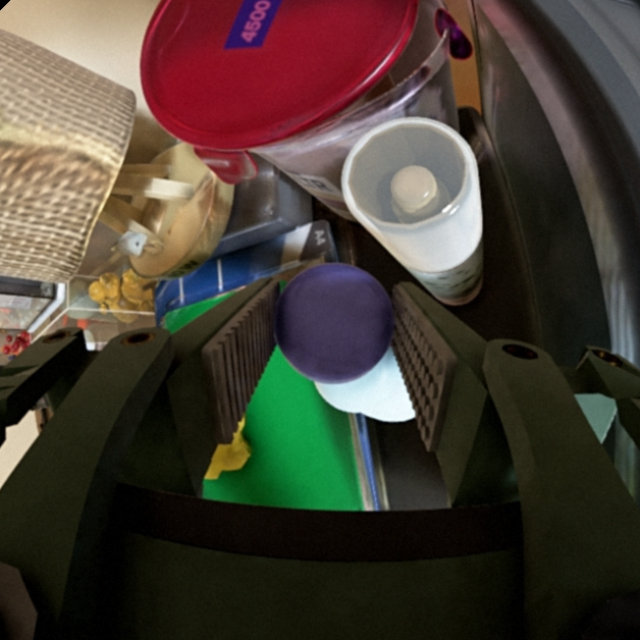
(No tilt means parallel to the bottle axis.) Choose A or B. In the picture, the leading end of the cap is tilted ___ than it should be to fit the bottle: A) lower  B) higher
A

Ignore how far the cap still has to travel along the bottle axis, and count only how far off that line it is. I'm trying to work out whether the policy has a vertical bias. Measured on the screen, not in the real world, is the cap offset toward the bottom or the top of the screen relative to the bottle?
Top

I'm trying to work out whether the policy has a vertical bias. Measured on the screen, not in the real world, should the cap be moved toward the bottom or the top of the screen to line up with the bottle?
Bottom

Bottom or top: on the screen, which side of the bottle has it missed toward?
top

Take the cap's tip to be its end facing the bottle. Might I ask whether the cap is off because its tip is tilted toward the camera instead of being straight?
No

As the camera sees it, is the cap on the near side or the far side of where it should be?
the far side

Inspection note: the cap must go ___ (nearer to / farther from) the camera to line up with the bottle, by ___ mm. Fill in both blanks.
Nearer to, 2.8 mm

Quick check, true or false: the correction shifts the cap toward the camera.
True
